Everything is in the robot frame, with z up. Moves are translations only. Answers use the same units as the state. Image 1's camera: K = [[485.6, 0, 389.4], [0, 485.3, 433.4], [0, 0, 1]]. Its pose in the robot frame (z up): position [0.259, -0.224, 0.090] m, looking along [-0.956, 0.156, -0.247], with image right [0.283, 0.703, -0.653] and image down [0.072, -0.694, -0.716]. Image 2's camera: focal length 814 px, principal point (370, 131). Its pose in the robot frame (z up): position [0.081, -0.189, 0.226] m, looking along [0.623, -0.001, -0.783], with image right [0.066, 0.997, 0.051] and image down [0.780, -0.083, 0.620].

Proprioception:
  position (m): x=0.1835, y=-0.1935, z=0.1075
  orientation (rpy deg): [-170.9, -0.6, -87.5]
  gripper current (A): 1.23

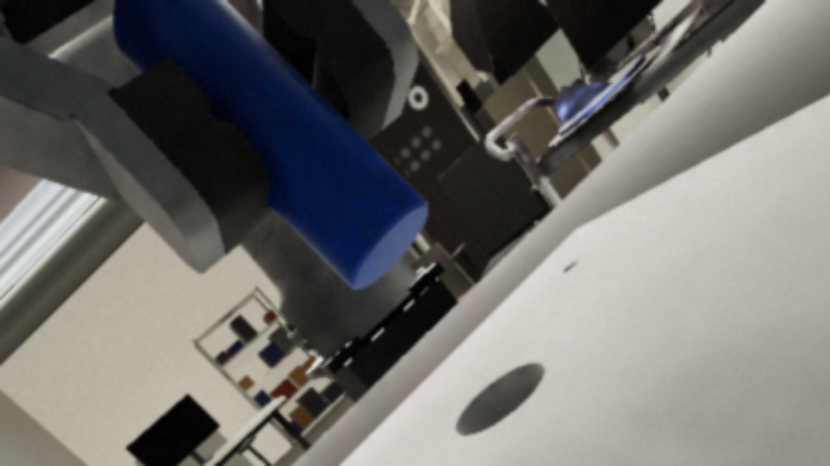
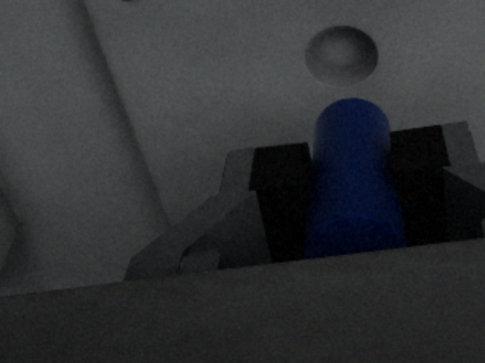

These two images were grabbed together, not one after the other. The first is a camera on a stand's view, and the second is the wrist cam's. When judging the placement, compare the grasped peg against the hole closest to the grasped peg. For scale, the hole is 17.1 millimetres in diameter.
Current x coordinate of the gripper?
0.1835
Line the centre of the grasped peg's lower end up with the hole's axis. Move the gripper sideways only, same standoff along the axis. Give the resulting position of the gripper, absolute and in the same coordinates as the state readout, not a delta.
x=0.1832, y=-0.1952, z=0.1075
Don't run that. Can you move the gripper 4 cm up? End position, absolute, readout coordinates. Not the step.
x=0.1835, y=-0.1935, z=0.1475
